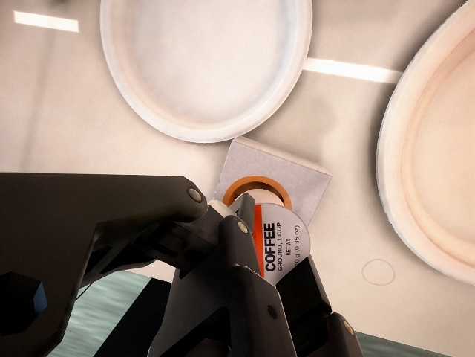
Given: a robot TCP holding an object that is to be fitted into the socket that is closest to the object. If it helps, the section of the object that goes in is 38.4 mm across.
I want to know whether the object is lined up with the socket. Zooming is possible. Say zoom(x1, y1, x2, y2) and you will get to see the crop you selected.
zoom(200, 150, 350, 300)
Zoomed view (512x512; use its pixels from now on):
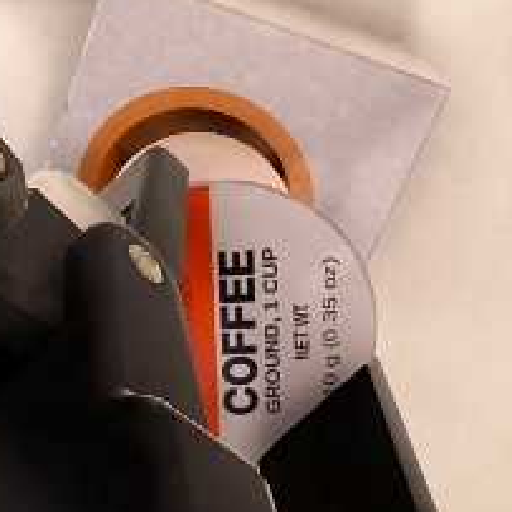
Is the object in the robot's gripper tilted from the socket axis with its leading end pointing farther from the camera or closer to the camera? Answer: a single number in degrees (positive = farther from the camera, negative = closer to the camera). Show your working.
Leading end at (196, 223)
30 mm back along its center line: (209, 288)
If it were straight, that would be at (184, 301)
The difference has a component of 16.7 px closer to the camera
At about 5.46 px/mm, that's 16.7 / 5.46 = 3.1 mm
Its tail end leans asin(3.1 / 30) = 6° that way, so its leading end points farther from the camera
Answer: 6
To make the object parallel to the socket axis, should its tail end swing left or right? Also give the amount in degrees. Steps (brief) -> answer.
Leading end at (196, 223)
30 mm back along its center line: (209, 288)
If it were straight, that would be at (184, 301)
The difference has a component of 22.7 px right
At about 6.13 px/mm, that's 22.7 / 6.13 = 3.7 mm
Its tail end leans asin(3.7 / 30) = 7° that way, so its leading end points left
Answer: Left, 7 deg
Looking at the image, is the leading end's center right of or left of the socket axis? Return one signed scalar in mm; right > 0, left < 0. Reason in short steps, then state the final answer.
Leading end at (196, 223), socket at (192, 202)
Gap along the axis ≈ 10.9 mm
Pushed straight in, it lands at (200, 202)
Its miss has a component of 7.8 px right
Scale that way ≈ 4.65 px/mm
Offset = 7.8 / 4.65 = 1.7 mm
Answer: 1.7
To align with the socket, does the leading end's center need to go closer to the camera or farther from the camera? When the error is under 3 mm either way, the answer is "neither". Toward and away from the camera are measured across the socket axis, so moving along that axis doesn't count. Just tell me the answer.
neither
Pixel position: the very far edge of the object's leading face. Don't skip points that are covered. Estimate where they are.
(182, 311)
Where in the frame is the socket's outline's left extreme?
(96, 184)
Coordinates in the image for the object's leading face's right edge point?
(289, 237)
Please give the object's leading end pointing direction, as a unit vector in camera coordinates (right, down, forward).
[0.02, -0.19, 0.98]
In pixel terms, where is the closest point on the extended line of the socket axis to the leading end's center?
(188, 223)
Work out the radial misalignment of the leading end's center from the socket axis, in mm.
1.7 mm
